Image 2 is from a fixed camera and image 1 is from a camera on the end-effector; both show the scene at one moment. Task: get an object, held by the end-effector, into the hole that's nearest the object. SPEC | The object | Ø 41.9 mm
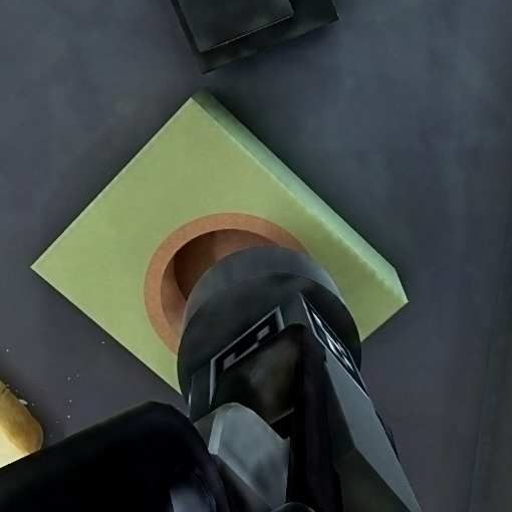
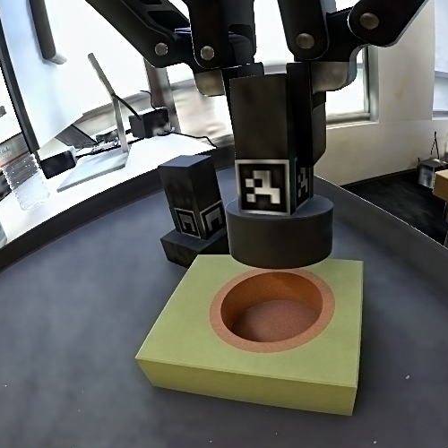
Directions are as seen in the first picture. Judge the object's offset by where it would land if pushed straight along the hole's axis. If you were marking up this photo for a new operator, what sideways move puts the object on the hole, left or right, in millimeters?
Left, 9.8 mm
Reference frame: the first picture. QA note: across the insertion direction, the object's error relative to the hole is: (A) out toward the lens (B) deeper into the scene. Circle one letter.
A
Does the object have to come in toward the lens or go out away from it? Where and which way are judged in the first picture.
out
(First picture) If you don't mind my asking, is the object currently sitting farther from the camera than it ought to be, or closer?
closer
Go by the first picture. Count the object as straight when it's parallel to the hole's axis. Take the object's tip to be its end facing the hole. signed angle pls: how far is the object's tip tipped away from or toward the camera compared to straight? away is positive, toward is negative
+7°
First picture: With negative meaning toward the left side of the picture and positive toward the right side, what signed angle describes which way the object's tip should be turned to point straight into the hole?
+7°
